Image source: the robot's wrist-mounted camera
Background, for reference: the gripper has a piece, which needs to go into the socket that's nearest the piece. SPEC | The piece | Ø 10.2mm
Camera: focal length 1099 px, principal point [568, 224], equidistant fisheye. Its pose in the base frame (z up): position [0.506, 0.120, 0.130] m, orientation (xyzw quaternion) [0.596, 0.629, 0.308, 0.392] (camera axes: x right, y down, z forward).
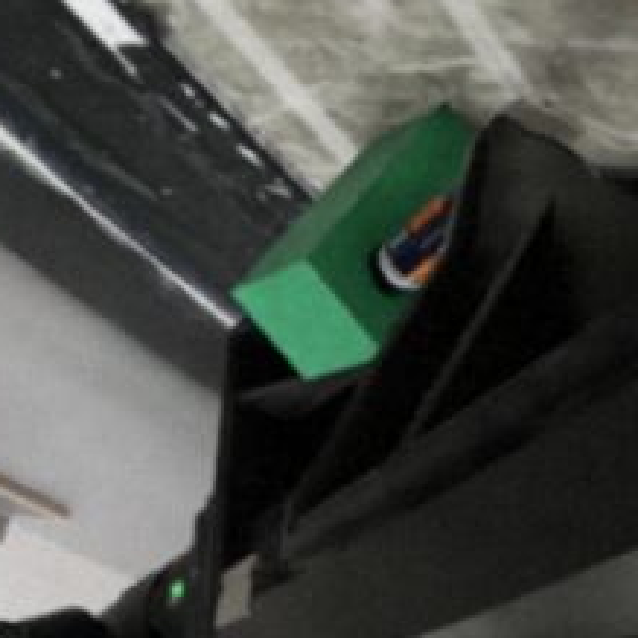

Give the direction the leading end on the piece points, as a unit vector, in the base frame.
[0.78, -0.62, 0.12]

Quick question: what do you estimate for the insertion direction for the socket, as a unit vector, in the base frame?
[0.66, -0.75, 0.00]

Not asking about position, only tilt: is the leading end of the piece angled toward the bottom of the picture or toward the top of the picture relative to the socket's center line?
Down

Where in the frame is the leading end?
[401, 264]

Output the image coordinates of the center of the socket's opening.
[391, 269]

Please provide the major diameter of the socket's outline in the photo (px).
59 px

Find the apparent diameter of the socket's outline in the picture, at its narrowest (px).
44 px

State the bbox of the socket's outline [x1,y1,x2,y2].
[367, 240, 414, 298]

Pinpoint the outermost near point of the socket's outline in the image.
[370, 277]

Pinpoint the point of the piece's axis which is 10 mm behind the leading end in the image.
[430, 241]

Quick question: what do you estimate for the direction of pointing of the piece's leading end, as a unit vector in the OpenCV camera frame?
[-0.61, 0.43, 0.66]

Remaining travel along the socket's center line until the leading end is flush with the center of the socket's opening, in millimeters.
2.6 mm

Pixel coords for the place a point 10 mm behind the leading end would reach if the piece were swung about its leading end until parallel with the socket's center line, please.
[437, 250]

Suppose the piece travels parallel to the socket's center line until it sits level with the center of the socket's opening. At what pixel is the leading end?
[393, 267]
